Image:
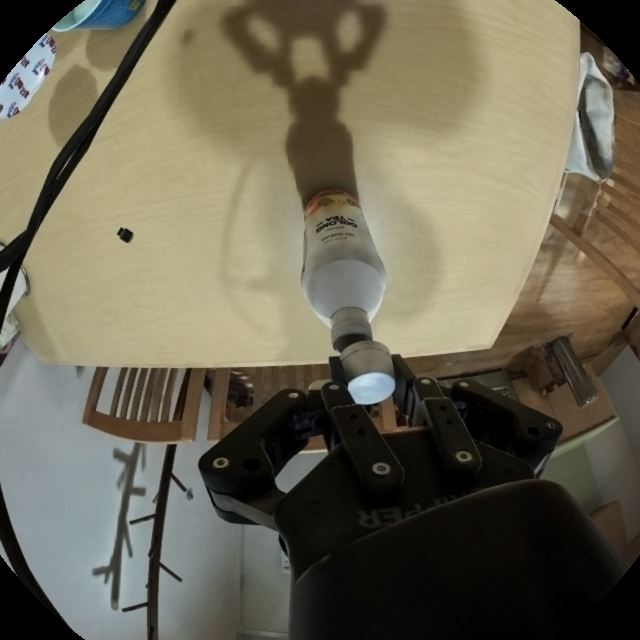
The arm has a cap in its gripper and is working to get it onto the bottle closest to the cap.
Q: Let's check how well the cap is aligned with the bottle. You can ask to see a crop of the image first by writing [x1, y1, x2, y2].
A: [270, 300, 390, 420]
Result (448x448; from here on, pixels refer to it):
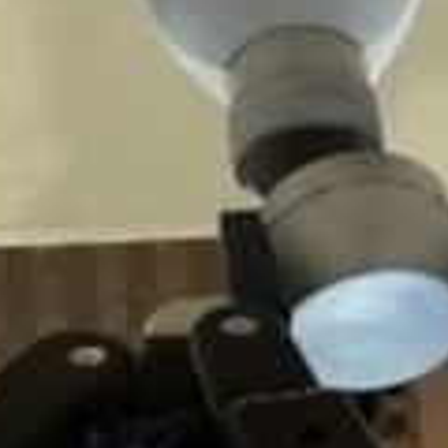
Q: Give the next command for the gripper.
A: Swing the cap's back end 8 degrees away from the viewer, pivoting on its leading end. Move the cap 5.9 mm to the left and 3.1 mm toward the viewer. Then push it straight on.
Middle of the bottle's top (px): (309, 168)
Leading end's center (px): (353, 224)
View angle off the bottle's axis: 51 degrees
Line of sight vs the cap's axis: 47 degrees
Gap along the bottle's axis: 10.7 mm
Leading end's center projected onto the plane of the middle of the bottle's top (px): (345, 174)
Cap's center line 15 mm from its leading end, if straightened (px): (365, 302)
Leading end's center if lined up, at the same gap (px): (316, 219)
